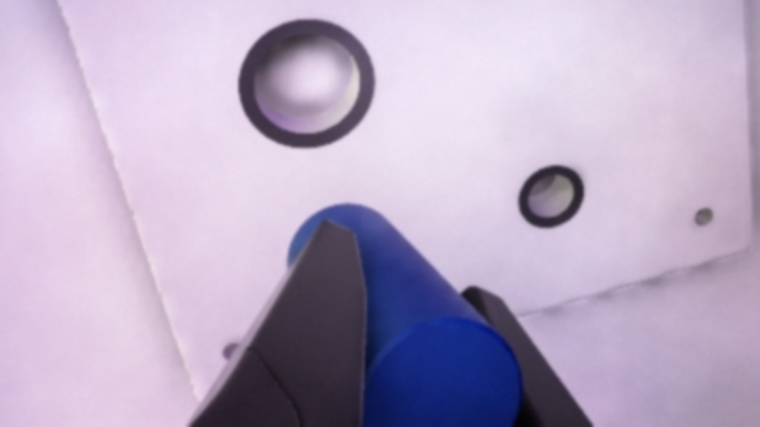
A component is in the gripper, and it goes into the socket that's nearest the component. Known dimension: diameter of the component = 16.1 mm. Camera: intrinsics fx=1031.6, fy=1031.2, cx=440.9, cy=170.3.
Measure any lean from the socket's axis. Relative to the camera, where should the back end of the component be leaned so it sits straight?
Away from the camera
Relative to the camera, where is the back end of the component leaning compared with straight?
Toward the camera
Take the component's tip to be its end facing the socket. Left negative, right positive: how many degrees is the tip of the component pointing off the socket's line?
-6°
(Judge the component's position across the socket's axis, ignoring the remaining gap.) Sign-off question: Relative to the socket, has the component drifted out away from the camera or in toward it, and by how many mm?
Out away from the camera, 13.8 mm
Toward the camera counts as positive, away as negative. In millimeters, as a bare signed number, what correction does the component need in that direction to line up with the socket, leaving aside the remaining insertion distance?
13.8
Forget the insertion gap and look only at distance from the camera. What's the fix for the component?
Move it toward the camera.
